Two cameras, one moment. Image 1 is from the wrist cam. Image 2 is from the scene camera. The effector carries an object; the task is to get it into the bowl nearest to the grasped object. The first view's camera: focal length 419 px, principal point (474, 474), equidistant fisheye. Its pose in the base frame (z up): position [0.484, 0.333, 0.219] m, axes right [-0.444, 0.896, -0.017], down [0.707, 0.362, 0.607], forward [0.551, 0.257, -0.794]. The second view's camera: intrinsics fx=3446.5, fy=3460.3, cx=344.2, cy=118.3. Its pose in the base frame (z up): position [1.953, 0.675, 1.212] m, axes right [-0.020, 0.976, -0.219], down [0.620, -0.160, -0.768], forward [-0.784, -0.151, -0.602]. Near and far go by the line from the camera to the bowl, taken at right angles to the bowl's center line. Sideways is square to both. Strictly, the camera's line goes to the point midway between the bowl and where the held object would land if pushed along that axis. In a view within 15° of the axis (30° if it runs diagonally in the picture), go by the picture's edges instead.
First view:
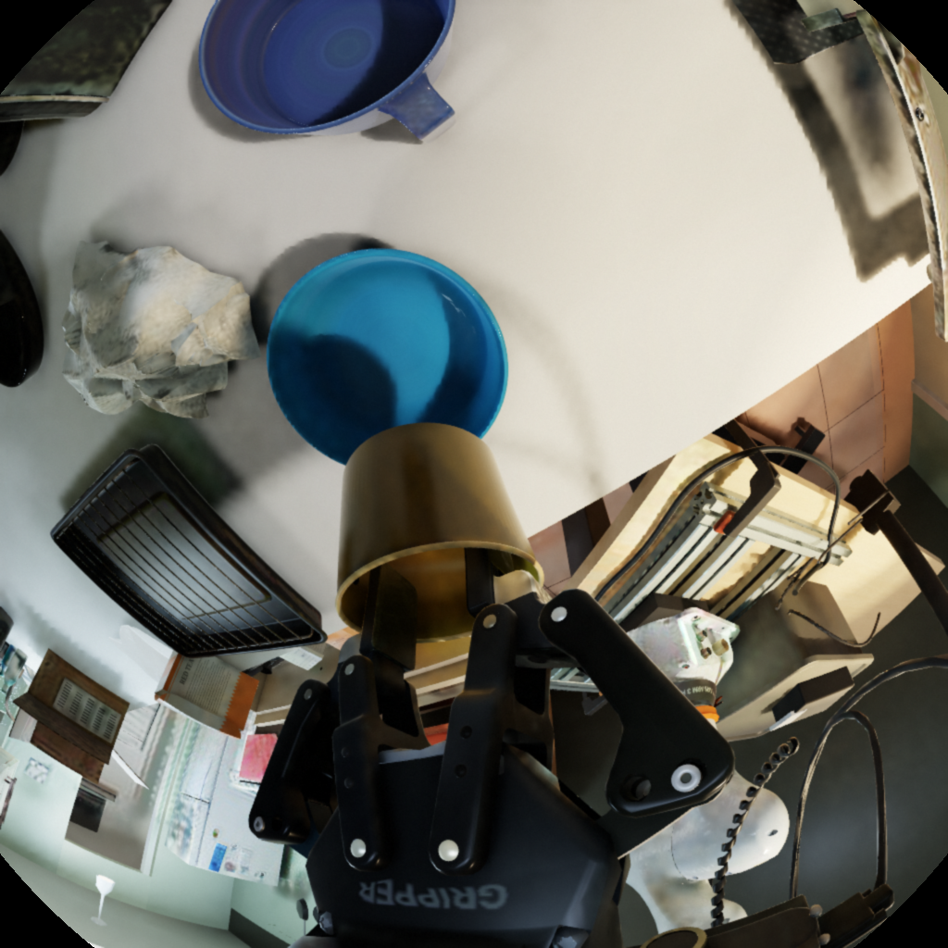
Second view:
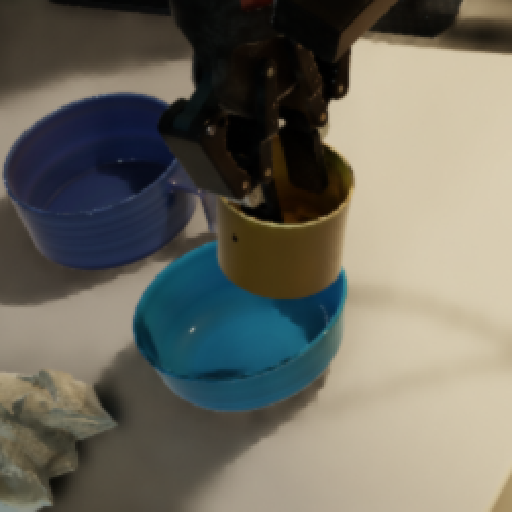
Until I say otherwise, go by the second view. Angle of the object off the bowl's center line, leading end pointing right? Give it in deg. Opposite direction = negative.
-14
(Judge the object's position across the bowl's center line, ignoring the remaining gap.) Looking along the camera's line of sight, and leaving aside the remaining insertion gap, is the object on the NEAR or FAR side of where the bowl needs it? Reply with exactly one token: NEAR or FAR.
NEAR
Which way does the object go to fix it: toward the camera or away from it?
Away from the camera, 24.3 mm.
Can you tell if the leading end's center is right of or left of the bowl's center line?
right
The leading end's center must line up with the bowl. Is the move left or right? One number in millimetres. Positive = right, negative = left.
-28.1
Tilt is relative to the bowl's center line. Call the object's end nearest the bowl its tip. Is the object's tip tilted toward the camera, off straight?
No.
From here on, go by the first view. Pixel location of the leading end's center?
(421, 482)
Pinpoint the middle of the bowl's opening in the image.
(380, 375)
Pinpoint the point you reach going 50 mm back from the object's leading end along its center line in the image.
(438, 589)
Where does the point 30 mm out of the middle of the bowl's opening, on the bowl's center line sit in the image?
(365, 406)
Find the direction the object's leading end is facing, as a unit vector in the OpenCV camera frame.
[-0.20, -0.72, 0.67]
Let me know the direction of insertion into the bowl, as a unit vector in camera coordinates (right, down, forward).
[0.02, -0.61, 0.79]
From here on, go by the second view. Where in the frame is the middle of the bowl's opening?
(238, 303)
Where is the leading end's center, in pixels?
(280, 257)
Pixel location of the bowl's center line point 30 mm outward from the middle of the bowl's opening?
(225, 261)
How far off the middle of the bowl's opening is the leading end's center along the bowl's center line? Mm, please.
41.2 mm
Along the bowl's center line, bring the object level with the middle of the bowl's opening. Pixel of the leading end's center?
(298, 315)
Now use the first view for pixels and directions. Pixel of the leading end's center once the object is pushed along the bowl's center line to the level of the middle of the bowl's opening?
(430, 430)
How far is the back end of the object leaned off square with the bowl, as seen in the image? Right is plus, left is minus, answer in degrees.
15°
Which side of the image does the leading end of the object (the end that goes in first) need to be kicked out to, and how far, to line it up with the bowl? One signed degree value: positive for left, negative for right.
-15°
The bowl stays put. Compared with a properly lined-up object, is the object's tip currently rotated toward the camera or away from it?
The tip is rotated 4° toward the camera.
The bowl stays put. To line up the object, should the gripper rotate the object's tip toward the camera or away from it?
Rotate the tip 4° away from the camera.
